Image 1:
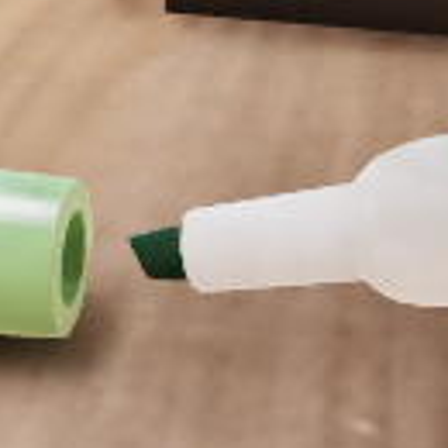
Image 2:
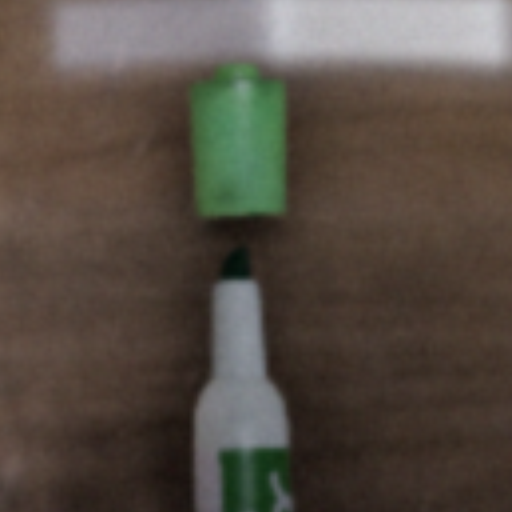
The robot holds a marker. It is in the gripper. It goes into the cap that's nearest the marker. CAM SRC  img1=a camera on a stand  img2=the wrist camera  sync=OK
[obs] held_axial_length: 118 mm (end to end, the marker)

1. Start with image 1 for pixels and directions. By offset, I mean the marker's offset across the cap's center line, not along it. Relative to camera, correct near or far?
Far

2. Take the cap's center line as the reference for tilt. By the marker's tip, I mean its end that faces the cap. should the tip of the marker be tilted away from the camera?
no

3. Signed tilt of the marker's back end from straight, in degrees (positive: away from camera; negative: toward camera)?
-8°

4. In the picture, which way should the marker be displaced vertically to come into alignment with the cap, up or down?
Down

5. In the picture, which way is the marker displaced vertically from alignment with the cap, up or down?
Up

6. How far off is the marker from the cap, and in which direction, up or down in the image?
1.2 mm up

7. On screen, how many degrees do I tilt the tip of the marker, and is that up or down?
12°, up

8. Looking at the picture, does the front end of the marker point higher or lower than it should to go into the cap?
lower

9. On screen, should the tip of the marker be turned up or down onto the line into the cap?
up
